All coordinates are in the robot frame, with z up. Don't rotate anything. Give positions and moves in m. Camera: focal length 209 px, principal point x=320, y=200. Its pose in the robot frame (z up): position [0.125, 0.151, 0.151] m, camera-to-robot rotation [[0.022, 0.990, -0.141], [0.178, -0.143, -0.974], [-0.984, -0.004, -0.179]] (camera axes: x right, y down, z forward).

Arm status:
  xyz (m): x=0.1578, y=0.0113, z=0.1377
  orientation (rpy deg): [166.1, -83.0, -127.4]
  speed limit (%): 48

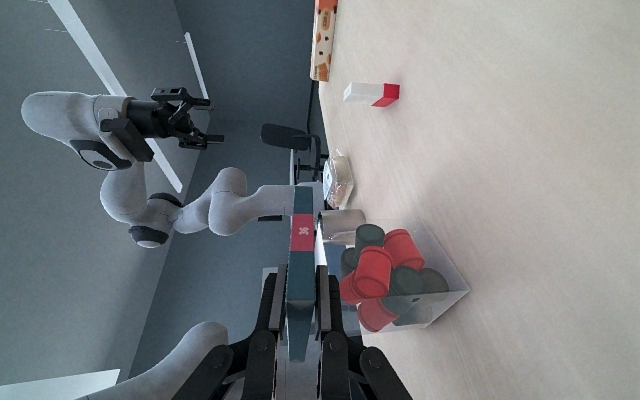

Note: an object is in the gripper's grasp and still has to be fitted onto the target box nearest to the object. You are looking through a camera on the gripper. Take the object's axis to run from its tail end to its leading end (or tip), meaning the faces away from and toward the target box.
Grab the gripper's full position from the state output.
x=0.1578, y=0.0113, z=0.1377
